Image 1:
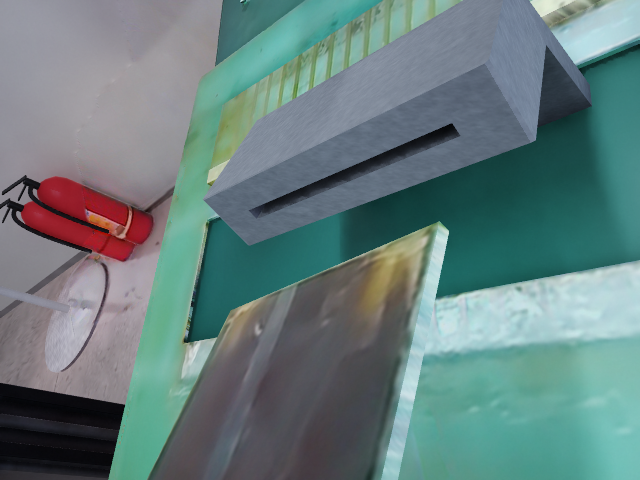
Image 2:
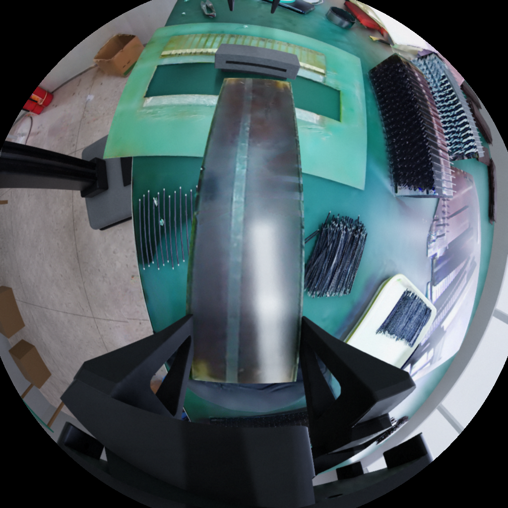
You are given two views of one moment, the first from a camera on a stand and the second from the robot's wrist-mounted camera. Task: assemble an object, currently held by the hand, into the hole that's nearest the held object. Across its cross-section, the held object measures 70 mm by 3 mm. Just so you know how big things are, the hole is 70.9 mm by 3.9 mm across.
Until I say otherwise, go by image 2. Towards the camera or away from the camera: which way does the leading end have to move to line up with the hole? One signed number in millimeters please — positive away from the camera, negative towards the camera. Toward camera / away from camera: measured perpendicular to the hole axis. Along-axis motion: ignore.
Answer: -4.8
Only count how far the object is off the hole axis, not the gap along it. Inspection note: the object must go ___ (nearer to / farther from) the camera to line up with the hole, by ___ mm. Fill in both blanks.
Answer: Nearer to, 4.8 mm
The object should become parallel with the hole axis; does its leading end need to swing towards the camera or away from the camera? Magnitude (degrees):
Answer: away, 1°
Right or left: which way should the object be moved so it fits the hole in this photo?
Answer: left
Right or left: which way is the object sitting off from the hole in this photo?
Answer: right
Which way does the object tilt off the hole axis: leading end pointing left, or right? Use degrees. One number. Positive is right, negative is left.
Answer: 0
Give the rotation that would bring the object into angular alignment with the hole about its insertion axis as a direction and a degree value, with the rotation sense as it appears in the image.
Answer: clockwise 6 deg
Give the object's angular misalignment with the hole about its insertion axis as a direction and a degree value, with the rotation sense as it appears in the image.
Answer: anticlockwise 6 deg
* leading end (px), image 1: (320, 277)
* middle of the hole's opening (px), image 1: (338, 178)
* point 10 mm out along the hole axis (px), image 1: (327, 203)
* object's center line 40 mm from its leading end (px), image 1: (256, 442)
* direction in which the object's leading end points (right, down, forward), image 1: [0.30, -0.72, 0.63]
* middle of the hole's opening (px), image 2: (256, 65)
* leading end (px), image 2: (257, 79)
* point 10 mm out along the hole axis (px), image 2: (256, 68)
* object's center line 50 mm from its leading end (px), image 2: (255, 103)
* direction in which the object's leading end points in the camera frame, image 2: [0.04, -0.99, 0.14]
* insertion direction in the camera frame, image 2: [0.05, -0.98, 0.17]
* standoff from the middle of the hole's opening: 32.7 mm
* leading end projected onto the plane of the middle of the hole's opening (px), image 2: (258, 68)
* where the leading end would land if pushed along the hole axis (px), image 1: (358, 186)
